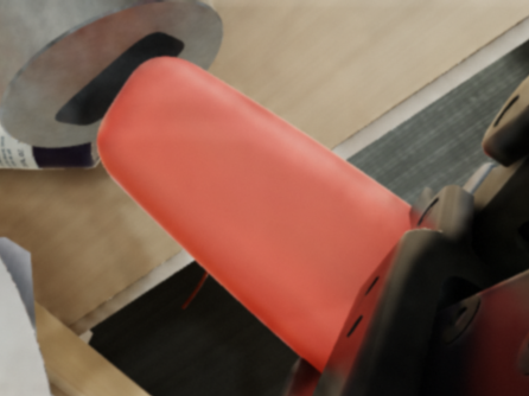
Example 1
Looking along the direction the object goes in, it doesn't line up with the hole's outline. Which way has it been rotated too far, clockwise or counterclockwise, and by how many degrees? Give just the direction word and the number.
clockwise 6

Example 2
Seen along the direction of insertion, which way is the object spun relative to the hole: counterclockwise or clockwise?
It's spun clockwise.

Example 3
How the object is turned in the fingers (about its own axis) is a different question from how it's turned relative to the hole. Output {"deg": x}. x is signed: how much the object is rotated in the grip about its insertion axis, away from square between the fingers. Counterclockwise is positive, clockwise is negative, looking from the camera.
{"deg": -5}

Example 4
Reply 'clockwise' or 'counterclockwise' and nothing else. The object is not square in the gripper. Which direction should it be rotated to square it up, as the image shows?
counterclockwise

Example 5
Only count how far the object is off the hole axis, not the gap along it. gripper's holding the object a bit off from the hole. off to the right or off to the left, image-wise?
to the left

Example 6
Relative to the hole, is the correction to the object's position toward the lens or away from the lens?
Away from the lens

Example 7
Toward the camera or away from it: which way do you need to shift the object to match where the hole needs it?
Away

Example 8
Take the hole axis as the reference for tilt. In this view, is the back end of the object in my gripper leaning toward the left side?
No

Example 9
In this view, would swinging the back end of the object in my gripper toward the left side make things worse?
No

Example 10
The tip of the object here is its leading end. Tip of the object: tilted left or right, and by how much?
Left by 20°

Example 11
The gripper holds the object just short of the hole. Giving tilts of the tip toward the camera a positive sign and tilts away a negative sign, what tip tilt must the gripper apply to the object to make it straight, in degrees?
+9°

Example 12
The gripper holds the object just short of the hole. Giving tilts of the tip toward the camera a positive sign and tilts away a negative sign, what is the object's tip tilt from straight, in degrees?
-9°
